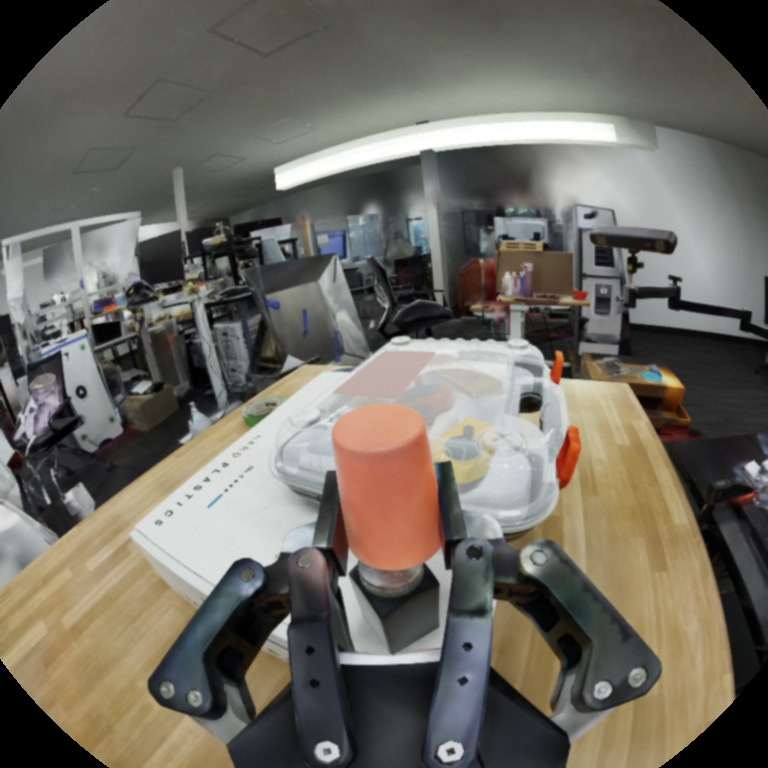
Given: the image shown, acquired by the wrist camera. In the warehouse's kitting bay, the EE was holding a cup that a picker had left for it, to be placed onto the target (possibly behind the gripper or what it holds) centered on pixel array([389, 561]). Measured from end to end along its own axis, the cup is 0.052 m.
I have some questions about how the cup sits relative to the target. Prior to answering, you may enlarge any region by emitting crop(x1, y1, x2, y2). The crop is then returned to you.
crop(280, 350, 560, 630)
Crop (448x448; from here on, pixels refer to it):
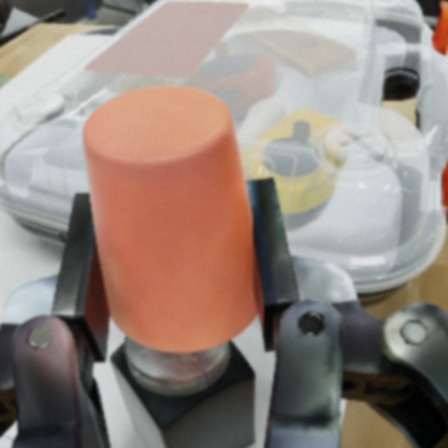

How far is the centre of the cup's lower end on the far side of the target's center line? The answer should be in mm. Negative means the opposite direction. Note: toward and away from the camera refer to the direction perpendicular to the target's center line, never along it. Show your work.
Lower end at (184,290), target at (174,337)
Gap along the axis ≈ 23.9 mm
Pushed straight on, it lands at (191,342)
Its miss has a component of 7.2 px closer to the camera
Scale that way ≈ 2.71 px/mm
Offset = 7.2 / 2.71 = 2.7 mm
=> -2.7

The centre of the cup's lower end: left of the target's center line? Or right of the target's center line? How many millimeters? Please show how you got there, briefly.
Lower end at (184,290), target at (174,337)
Gap along the axis ≈ 23.9 mm
Pushed straight on, it lands at (191,342)
Its miss has a component of 16.5 px right
Scale that way ≈ 3.5 px/mm
Offset = 16.5 / 3.5 = 4.7 mm
=> 4.7 mm right
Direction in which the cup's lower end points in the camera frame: [0.13, 0.91, 0.39]
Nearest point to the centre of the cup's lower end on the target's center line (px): (165,285)
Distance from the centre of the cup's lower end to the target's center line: 5.4 mm
